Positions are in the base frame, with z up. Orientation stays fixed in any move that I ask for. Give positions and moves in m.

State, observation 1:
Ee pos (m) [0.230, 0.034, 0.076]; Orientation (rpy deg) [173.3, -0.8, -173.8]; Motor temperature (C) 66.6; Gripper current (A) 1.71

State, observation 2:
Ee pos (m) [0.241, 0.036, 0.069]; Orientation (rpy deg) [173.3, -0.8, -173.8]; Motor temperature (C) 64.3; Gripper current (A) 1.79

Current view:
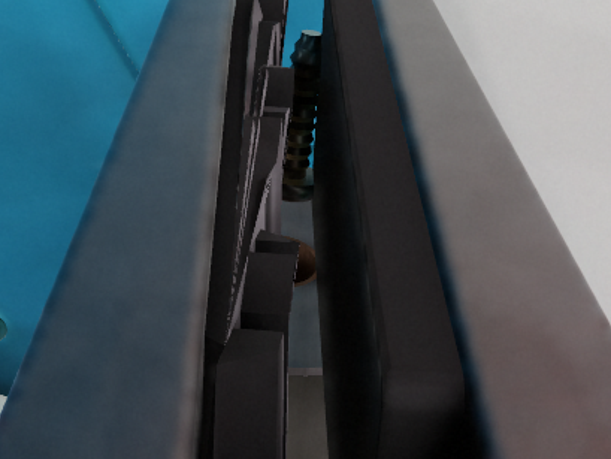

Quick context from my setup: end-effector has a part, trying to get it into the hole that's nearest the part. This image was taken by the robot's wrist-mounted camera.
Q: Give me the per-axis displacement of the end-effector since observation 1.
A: [0.011, 0.002, -0.007]
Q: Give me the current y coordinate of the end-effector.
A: 0.036
